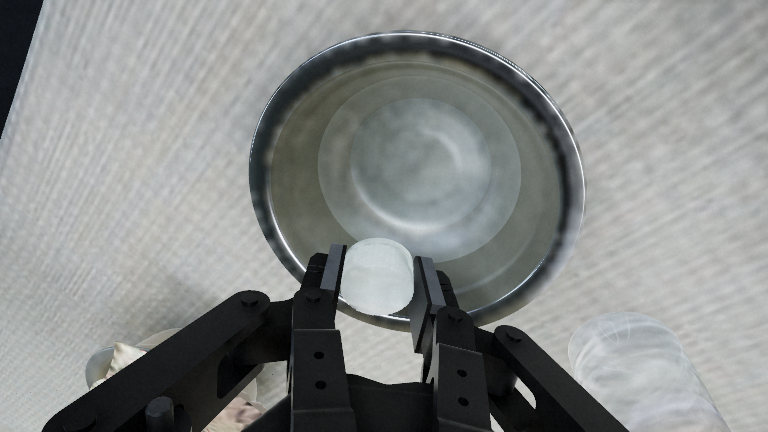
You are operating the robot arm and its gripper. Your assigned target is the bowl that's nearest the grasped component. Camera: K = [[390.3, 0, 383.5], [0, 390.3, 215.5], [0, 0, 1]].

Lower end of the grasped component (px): x=378, y=264
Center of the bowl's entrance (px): x=403, y=214
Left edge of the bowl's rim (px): x=263, y=168
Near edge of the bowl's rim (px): x=455, y=62
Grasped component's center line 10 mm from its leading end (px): x=377, y=281
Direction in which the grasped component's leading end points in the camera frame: [0.03, -0.60, 0.80]
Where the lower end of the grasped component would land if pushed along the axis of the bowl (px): x=379, y=260

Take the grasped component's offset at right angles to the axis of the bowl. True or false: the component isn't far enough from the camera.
False
